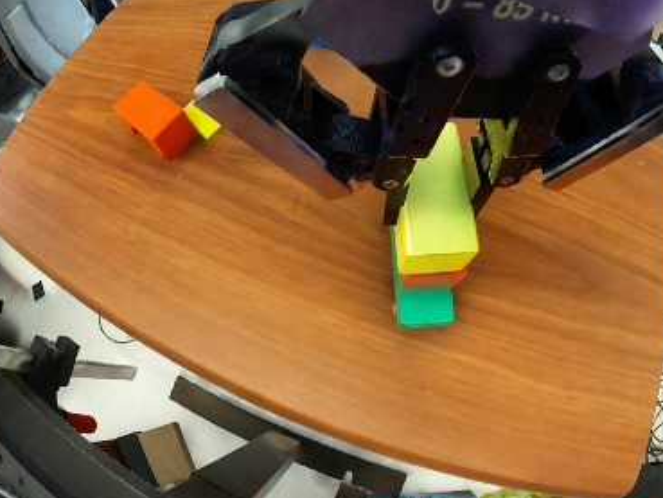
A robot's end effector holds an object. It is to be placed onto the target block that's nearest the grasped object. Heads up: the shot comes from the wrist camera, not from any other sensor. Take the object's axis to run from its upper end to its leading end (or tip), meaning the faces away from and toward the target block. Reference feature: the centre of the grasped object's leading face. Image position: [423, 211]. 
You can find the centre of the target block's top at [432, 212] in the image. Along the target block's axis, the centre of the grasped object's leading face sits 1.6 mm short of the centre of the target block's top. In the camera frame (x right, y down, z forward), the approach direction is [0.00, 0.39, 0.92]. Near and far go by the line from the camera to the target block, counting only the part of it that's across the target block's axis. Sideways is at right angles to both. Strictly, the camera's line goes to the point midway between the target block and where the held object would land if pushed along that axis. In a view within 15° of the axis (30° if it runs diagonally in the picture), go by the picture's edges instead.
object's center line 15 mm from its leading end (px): [428, 197]
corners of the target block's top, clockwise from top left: [396, 159], [452, 158], [470, 272], [407, 276]
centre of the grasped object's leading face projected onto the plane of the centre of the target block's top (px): [423, 212]
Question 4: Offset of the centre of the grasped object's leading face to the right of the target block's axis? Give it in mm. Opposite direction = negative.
-4
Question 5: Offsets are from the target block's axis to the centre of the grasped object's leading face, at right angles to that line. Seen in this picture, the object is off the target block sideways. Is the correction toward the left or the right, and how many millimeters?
Toward the right, 4 mm
